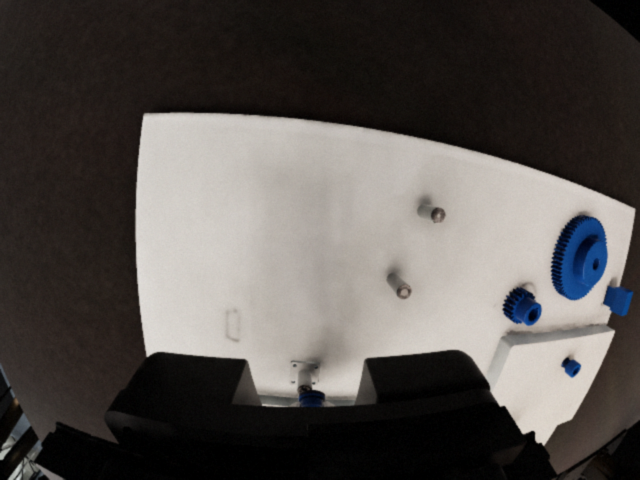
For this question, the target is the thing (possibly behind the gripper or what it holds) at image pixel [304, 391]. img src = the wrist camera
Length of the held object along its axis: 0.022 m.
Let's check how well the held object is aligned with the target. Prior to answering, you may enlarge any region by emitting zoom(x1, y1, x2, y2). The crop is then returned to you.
zoom(260, 350, 360, 450)
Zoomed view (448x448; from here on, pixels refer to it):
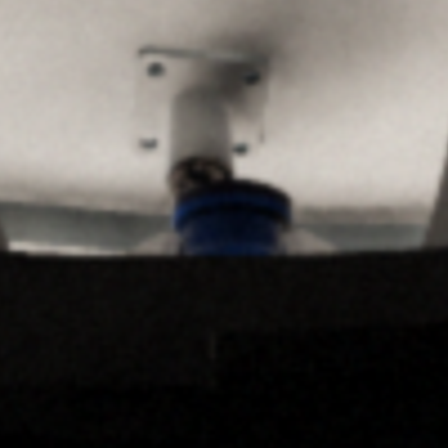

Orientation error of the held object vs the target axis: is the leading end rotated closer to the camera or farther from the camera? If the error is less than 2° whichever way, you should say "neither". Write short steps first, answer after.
Leading end at (232, 202)
10 mm back along its center line: (233, 276)
If it were straight, that would be at (235, 257)
The difference has a component of 23.0 px farther from the camera
At about 5.91 px/mm, that's 23.0 / 5.91 = 3.9 mm
Its tail end leans asin(3.9 / 10) = 23° that way, so its leading end points closer to the camera
So: closer

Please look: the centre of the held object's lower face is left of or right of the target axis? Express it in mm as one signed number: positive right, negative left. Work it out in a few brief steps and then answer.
Leading end at (232, 202), target at (201, 183)
Gap along the axis ≈ 3.6 mm
Pushed straight on, it lands at (231, 183)
Its miss has a component of 30.3 px right
Scale that way ≈ 8.2 px/mm
Offset = 30.3 / 8.2 = 3.7 mm
So: 3.7

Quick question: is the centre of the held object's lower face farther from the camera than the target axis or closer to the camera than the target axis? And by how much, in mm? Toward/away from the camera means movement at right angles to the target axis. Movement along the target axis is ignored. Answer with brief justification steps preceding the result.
Leading end at (232, 202), target at (201, 183)
Gap along the axis ≈ 3.6 mm
Pushed straight on, it lands at (231, 183)
Its miss has a component of 1.1 px farther from the camera
Scale that way ≈ 5.95 px/mm
Offset = 1.1 / 5.95 = 0.2 mm
So: farther, 0.2 mm

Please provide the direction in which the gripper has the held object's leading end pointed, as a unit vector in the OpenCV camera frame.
[-0.03, -0.57, 0.82]

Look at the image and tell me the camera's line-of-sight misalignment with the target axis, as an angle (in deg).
41°

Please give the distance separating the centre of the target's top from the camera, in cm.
17.0 cm
